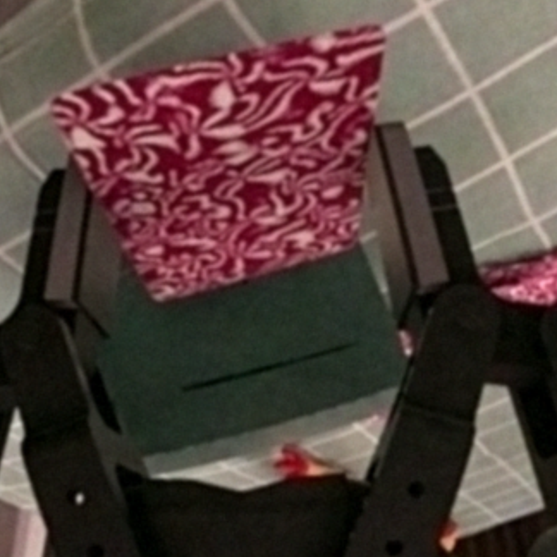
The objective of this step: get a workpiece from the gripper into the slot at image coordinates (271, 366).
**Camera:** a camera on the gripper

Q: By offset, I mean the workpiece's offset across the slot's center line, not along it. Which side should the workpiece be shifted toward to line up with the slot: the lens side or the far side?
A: the lens side
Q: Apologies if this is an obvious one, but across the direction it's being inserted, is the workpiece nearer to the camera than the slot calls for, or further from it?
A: further
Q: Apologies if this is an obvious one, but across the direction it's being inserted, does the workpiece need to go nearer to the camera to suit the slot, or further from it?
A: nearer
